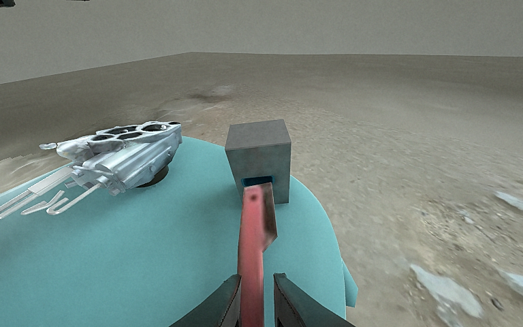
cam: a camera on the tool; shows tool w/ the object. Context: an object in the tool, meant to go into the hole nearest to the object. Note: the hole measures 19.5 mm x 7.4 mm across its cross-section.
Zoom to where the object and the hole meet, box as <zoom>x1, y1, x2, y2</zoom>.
<zoom>160, 110, 350, 300</zoom>
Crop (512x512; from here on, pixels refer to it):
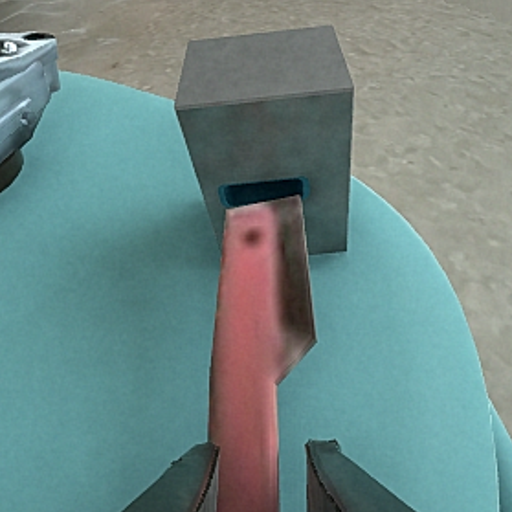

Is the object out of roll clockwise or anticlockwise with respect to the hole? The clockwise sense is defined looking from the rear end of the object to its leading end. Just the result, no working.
anticlockwise

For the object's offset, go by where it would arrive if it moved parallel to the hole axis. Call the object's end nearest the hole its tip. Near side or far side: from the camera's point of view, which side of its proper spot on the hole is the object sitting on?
Near side

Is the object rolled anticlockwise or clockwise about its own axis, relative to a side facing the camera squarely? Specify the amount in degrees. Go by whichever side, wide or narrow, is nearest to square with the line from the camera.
11° anticlockwise

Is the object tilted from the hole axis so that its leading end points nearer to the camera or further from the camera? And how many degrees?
7° nearer

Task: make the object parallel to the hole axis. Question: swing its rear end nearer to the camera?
yes

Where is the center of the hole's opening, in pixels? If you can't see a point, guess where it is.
[264, 192]

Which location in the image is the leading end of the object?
[264, 204]

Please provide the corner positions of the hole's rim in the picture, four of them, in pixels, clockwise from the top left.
[222, 186], [303, 177], [304, 198], [227, 205]

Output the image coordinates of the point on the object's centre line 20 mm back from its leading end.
[266, 288]

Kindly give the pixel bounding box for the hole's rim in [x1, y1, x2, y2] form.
[222, 177, 304, 205]

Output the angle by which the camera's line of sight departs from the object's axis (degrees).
57

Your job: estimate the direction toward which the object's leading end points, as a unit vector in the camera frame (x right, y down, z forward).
[-0.04, -0.75, 0.66]

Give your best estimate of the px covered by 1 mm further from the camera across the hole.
2.7

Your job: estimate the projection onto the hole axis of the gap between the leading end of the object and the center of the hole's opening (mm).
5.3

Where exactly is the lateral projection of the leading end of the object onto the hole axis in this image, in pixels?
[264, 209]

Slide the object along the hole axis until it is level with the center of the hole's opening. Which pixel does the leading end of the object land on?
[263, 187]
